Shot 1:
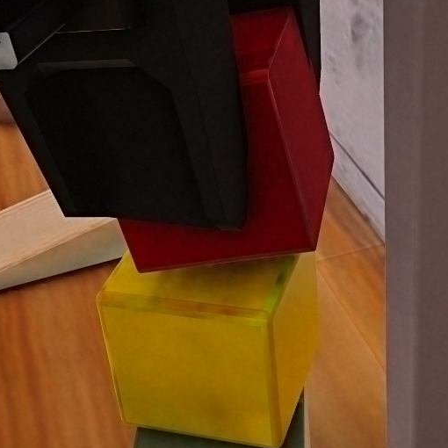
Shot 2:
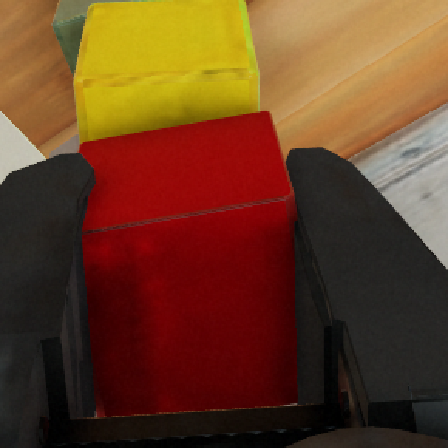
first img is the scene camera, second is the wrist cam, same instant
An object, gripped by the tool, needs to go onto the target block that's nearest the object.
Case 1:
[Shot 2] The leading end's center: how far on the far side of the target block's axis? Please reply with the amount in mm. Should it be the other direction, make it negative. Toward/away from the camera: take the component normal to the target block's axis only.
5
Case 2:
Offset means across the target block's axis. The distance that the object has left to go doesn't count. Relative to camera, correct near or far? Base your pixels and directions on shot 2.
Near
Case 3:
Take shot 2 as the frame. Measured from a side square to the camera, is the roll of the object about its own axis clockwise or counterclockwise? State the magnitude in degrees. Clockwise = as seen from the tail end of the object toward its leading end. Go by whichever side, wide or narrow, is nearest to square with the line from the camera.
8° counterclockwise
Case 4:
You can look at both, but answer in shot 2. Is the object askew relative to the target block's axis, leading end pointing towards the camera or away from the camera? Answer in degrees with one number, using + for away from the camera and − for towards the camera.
11
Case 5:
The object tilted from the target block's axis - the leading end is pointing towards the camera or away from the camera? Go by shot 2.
Away
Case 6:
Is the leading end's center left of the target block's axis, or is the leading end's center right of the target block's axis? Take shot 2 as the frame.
Right
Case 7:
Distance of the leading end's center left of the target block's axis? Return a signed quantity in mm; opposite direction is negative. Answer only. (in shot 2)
-3
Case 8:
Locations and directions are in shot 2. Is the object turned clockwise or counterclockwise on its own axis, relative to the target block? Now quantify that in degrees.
7° counterclockwise
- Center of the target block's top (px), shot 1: (208, 252)
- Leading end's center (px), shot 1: (242, 213)
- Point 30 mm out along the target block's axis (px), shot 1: (187, 86)
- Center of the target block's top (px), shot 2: (170, 155)
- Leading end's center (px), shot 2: (190, 209)
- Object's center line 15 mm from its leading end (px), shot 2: (191, 260)
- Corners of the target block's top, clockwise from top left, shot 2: (71, 79), (260, 71), (262, 225), (87, 233)
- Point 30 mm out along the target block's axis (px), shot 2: (170, 292)
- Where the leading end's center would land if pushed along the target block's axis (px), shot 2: (189, 183)
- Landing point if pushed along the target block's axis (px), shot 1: (245, 246)
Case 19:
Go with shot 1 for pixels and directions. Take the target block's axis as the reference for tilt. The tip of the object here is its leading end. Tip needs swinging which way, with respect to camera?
Away from the camera.
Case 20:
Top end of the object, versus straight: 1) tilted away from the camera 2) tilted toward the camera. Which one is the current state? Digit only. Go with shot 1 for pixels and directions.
1
